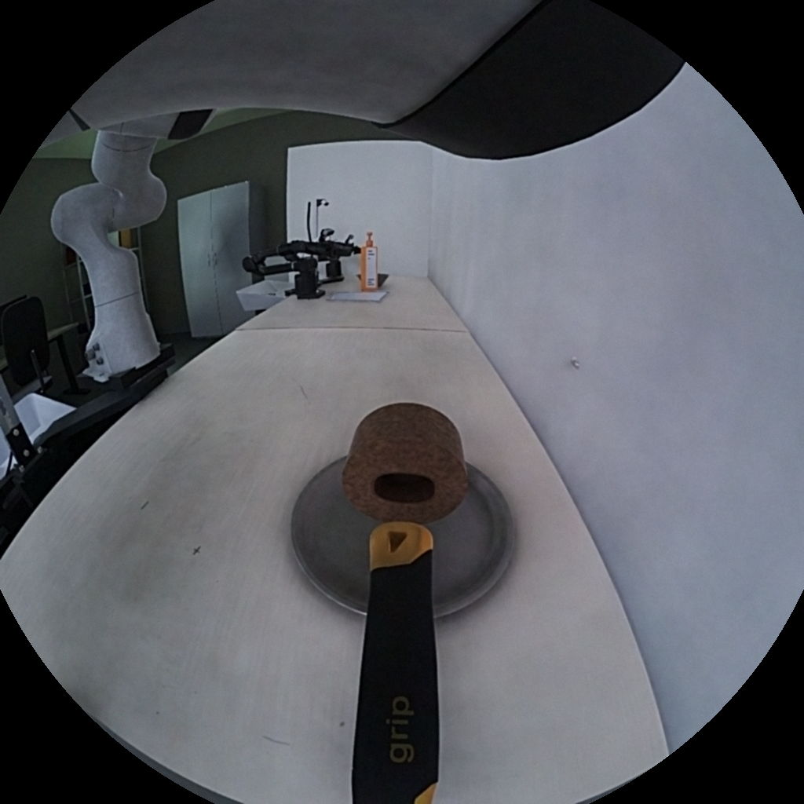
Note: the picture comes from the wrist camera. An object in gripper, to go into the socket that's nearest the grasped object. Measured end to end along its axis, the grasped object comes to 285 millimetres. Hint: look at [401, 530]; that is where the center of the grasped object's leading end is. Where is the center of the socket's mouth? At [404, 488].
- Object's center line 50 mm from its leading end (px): [398, 601]
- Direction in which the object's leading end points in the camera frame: [0.03, -0.40, 0.92]
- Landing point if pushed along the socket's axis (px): [404, 496]
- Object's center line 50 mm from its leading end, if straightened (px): [396, 605]

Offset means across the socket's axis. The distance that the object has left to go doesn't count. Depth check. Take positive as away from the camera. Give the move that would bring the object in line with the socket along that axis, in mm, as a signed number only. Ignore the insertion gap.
-8

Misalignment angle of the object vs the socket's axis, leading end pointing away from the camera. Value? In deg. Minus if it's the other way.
6
